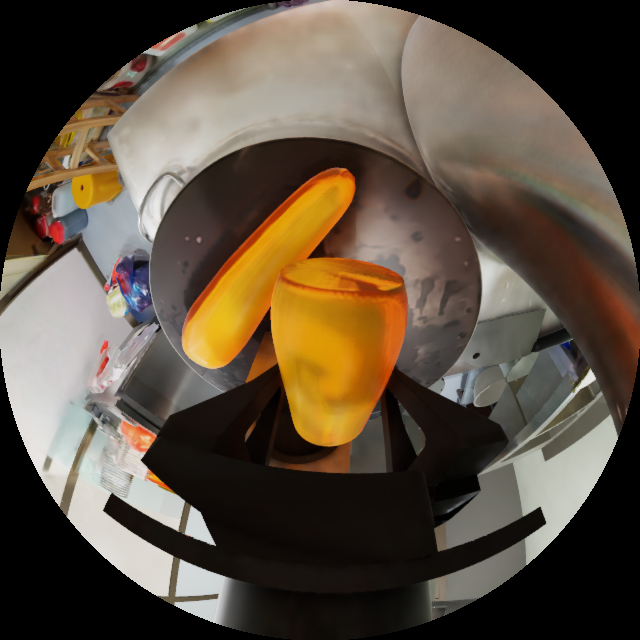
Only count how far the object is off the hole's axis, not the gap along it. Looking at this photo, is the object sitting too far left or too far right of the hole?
It's sitting too far right.
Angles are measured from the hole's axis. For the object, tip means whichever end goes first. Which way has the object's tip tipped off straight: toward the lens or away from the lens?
Toward the lens, by 11°.
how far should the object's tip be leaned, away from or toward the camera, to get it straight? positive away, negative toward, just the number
+11°
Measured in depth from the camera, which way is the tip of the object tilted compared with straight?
Toward the camera
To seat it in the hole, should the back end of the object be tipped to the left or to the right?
left
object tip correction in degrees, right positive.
2
